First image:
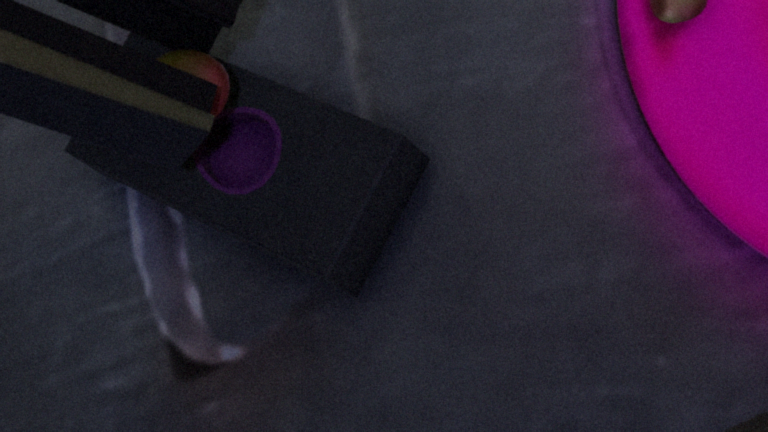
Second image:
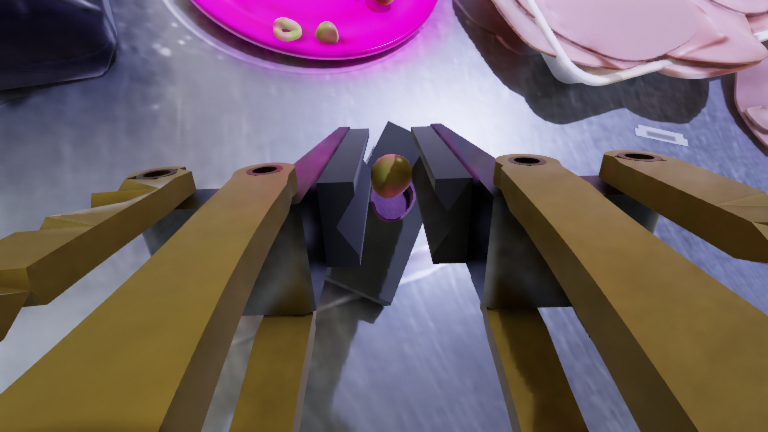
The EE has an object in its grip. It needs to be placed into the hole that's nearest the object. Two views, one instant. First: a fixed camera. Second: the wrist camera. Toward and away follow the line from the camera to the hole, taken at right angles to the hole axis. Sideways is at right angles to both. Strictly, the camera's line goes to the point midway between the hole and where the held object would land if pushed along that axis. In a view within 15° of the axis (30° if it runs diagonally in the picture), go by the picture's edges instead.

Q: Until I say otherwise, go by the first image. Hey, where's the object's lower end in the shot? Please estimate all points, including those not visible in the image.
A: (191, 91)
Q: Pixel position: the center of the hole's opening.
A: (235, 150)
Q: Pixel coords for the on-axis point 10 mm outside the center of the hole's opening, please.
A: (214, 134)
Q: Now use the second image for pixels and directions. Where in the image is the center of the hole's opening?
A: (393, 198)
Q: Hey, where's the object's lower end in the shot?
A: (390, 179)
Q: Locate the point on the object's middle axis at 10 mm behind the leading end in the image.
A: (394, 166)
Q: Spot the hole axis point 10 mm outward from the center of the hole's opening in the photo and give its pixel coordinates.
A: (397, 190)
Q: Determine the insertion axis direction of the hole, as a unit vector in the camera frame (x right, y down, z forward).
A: [-0.16, 0.28, 0.94]
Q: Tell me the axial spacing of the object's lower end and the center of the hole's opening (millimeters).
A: 22.2
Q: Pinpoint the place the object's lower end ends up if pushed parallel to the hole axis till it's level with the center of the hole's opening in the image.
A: (382, 197)
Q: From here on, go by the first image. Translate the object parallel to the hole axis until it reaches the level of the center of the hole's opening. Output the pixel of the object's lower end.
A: (238, 127)
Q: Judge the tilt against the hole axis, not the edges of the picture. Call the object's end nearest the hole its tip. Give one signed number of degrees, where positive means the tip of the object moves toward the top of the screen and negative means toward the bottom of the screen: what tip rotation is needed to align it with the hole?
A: 5.2
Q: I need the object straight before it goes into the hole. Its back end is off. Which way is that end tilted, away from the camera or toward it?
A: Toward the camera.
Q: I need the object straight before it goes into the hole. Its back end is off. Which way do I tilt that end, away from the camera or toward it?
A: Away from the camera.
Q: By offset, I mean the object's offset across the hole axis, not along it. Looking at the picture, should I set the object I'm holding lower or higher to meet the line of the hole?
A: lower
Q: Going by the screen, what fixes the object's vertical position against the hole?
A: Bring it lower
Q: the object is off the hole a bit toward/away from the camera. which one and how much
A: away, 3.2 mm
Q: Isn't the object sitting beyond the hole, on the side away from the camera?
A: Yes
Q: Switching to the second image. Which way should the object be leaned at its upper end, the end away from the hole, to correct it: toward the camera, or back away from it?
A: Toward the camera
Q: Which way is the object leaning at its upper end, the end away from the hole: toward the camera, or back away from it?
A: Back away from it
